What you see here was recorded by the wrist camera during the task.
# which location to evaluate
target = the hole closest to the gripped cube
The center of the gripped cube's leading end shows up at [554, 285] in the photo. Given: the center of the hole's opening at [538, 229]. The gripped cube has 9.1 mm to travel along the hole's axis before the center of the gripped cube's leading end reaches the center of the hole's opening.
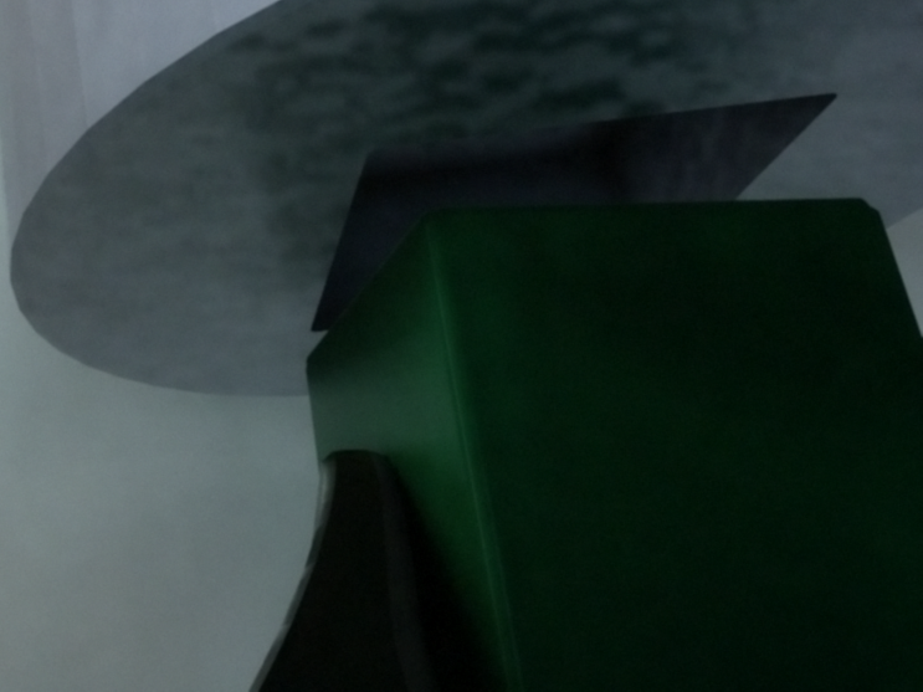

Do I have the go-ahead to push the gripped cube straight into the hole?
Not yet. Swing the gripped cube's rear end 5 deg right, pivoting on its leading end. Twist it 6 deg counterclockwise, as seen from its rear end. Move the gripped cube 4.9 mm away from the camera. Then guide it straight in.

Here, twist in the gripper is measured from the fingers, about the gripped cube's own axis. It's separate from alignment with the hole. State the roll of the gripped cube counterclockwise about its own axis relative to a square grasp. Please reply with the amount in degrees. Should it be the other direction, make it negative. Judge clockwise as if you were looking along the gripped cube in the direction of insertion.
-9

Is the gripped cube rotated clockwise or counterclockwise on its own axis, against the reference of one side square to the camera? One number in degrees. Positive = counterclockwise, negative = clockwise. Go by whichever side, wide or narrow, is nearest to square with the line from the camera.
-28

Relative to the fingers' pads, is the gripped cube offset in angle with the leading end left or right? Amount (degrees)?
left, 6 deg

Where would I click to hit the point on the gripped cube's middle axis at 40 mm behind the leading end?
[633, 650]

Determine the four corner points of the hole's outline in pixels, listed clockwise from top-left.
[368, 149], [842, 91], [652, 282], [309, 333]

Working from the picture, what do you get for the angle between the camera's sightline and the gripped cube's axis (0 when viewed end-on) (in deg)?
73 deg

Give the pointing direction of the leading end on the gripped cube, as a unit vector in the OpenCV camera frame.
[-0.11, -0.92, 0.38]

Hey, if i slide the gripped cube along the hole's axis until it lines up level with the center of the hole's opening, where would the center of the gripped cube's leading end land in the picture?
[532, 215]

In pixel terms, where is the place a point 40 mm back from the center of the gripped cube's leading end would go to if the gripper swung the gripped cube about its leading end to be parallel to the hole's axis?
[666, 645]
